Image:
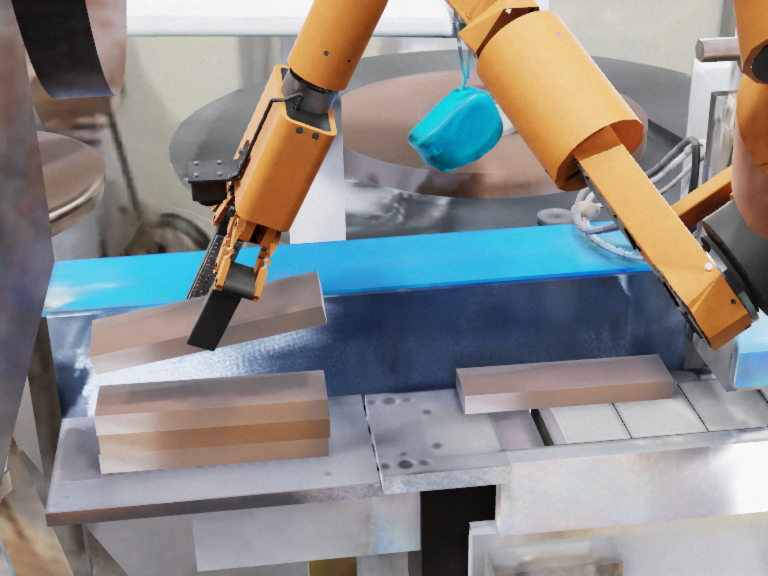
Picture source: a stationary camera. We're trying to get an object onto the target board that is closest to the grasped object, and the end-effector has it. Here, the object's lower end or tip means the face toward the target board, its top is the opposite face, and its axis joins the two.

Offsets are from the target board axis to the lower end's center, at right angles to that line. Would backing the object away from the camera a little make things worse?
Yes
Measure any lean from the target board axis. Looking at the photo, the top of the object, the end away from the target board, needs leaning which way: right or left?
right
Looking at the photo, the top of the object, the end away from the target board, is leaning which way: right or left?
left
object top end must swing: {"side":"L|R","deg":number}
{"side":"R","deg":11}
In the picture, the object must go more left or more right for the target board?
More left
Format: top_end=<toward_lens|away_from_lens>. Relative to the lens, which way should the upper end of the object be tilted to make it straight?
top_end=away_from_lens
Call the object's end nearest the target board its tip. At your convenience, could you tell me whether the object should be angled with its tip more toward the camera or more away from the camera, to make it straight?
Toward
